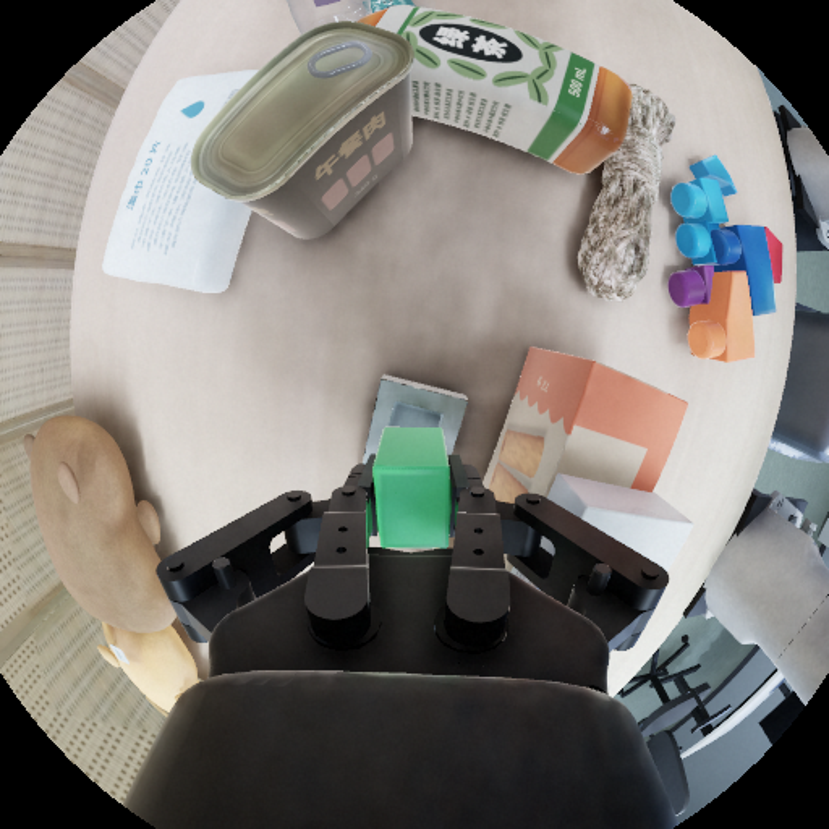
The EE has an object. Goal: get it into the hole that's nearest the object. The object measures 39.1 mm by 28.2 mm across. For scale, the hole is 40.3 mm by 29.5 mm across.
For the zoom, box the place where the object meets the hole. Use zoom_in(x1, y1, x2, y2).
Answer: zoom_in(290, 360, 490, 560)
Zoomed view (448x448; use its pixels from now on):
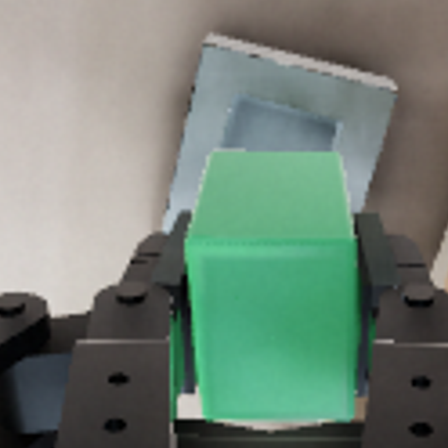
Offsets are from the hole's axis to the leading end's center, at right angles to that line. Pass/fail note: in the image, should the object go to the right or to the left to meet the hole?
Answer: To the left
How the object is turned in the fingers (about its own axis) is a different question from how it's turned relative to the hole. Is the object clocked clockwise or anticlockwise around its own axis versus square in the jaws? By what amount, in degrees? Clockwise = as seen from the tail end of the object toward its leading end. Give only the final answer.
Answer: 1.5 degrees anticlockwise
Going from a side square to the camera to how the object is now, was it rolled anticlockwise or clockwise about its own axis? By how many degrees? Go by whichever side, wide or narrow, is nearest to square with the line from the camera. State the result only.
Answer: 2.9 degrees anticlockwise
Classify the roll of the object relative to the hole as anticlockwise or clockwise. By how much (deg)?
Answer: 15.5 degrees anticlockwise
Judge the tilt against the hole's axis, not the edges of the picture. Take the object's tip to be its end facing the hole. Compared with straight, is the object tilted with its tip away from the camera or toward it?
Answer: It's tilted with its tip toward the camera.
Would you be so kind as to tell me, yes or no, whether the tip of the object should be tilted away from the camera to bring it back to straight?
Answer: Yes
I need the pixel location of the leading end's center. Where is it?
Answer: (278, 232)
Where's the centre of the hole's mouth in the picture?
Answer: (271, 179)
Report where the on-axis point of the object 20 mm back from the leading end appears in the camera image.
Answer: (277, 280)
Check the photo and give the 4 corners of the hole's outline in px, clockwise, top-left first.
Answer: (233, 92), (347, 120), (306, 260), (199, 235)
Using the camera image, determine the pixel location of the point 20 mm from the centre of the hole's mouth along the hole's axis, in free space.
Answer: (269, 208)
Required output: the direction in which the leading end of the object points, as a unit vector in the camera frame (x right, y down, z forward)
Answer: [0.01, -0.33, 0.94]
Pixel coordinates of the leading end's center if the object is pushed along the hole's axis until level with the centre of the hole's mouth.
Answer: (279, 180)
